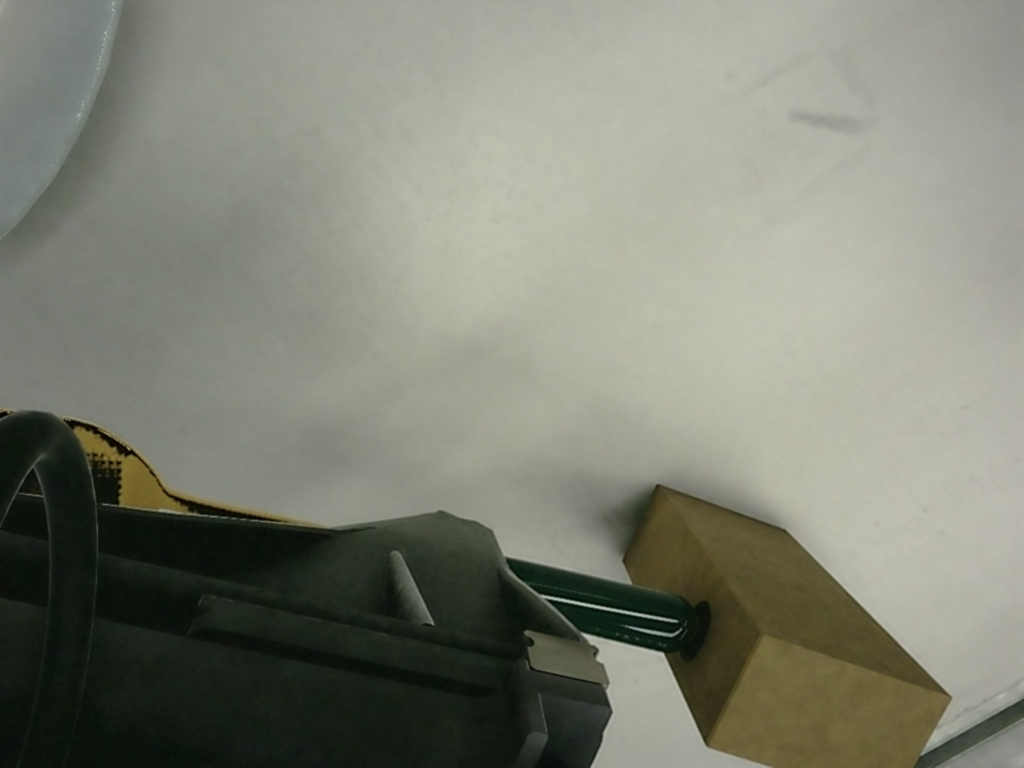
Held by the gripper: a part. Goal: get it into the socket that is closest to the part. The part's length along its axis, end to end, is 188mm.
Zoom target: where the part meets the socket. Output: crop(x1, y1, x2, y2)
crop(490, 460, 740, 710)
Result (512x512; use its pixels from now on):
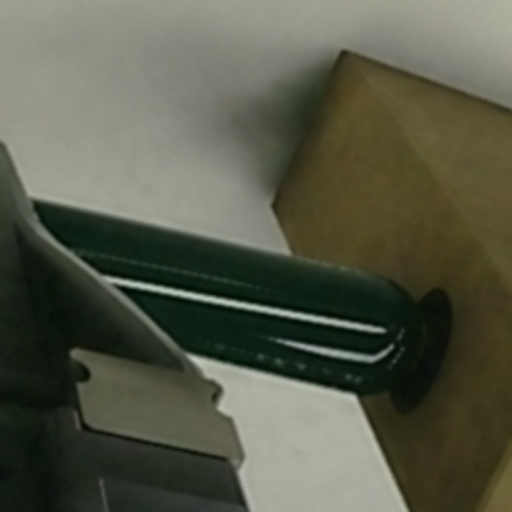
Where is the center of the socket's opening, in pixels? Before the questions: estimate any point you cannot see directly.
(420, 350)
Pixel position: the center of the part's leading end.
(415, 347)
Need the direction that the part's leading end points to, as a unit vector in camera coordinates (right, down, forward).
[0.94, 0.28, 0.20]
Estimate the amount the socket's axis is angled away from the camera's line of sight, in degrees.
64
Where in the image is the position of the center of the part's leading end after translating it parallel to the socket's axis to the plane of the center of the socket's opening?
(420, 348)
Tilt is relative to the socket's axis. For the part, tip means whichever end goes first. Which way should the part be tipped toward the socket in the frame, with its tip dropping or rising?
dropping
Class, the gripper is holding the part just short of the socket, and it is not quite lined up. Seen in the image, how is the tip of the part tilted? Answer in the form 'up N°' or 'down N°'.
up 4°
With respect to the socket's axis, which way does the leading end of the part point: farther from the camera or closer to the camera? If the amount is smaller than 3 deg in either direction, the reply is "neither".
neither
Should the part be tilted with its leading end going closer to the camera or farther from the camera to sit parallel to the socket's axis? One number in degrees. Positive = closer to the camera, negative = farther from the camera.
2
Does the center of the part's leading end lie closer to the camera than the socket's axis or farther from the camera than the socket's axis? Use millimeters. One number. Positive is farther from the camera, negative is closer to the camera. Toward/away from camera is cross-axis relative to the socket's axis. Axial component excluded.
0.0
